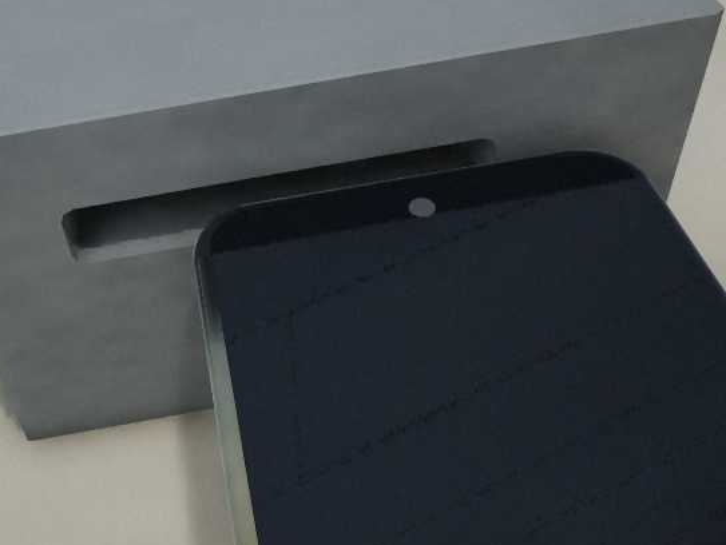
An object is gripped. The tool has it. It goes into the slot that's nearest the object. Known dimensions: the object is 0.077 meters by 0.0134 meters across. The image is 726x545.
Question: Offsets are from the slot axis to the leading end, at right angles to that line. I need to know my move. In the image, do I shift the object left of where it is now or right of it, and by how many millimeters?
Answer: Left of it, 20.9 mm

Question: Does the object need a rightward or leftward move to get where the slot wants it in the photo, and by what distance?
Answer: Leftward, 20.9 mm

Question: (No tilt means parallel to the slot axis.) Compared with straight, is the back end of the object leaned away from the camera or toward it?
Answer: Away from the camera

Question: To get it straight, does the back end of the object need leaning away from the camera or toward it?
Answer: Toward the camera

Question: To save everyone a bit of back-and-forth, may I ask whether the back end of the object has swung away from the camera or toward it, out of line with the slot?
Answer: Away
